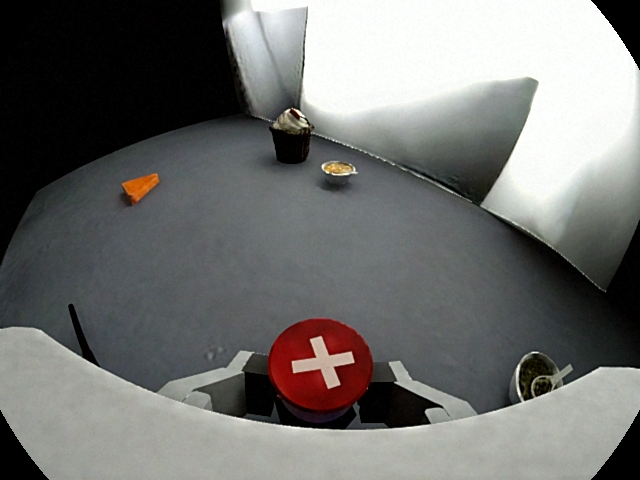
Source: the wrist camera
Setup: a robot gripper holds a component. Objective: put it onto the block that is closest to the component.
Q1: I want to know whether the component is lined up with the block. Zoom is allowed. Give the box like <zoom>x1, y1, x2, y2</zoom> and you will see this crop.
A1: <zoom>200, 270, 410, 480</zoom>
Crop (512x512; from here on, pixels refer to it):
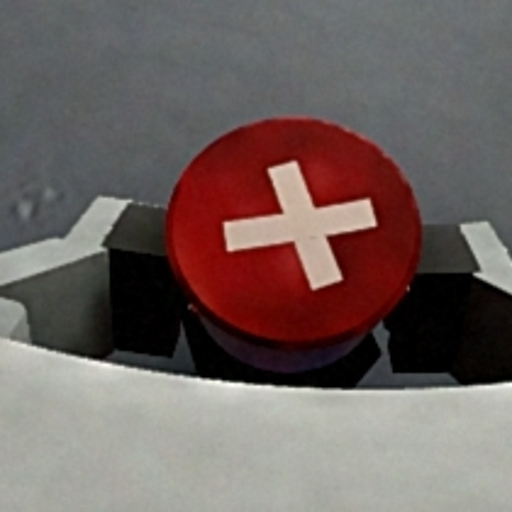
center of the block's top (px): (280, 338)
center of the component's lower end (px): (287, 283)
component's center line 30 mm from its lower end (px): (294, 225)
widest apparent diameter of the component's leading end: 190 px
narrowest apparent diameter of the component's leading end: 173 px
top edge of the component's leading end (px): (288, 198)
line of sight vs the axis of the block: 11°
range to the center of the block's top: 10.4 cm
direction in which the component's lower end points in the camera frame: [-0.03, 0.73, 0.68]
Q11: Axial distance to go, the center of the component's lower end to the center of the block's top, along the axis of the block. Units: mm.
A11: Can't tell exactly from nearly end-on: probably 0 to 6 mm. A look from the side would help.
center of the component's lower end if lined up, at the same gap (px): (280, 335)
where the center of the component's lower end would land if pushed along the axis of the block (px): (287, 287)
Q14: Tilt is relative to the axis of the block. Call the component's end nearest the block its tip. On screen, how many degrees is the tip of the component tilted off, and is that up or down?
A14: 2°, up
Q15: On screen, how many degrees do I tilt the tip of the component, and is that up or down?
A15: 2°, down
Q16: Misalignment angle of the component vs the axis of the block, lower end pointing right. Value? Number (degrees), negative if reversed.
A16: 0
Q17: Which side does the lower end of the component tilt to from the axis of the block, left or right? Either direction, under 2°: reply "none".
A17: none
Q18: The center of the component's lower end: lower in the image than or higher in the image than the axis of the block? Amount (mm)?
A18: higher, 9.1 mm
